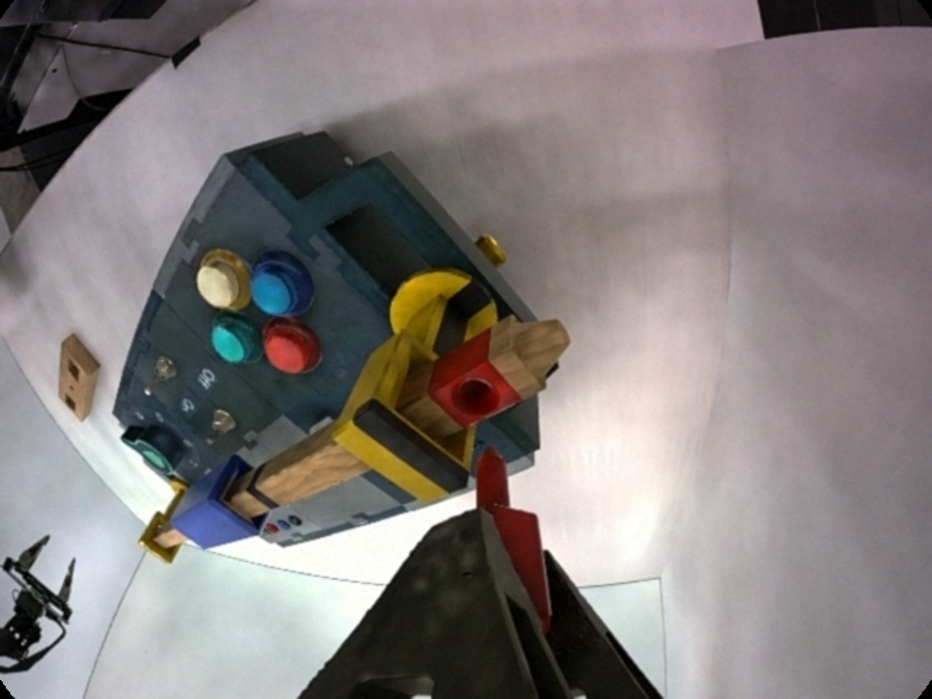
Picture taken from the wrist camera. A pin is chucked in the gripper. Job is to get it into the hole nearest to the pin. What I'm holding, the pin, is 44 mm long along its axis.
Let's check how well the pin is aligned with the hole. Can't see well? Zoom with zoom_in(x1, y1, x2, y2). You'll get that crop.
zoom_in(390, 340, 620, 570)
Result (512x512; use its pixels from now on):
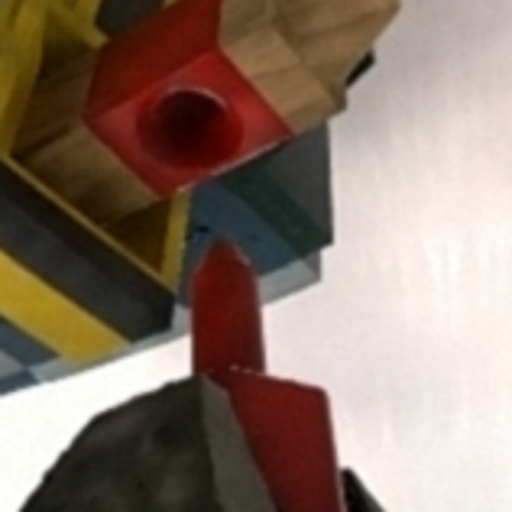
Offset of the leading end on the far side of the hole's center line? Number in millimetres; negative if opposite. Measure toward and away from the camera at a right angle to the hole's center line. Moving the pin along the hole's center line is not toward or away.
3.5
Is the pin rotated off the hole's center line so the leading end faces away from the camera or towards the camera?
Away
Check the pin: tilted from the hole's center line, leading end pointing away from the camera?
Yes
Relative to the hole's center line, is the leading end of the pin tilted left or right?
Left
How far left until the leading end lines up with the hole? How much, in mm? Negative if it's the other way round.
5.1
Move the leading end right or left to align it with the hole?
Left
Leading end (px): (222, 249)
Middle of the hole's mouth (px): (188, 130)
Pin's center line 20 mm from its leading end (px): (230, 403)
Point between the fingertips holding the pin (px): (234, 459)
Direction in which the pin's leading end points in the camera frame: [0.01, -0.50, 0.86]
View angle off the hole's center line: 42.3°
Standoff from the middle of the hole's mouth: 14.5 mm
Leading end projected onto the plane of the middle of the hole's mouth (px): (230, 156)
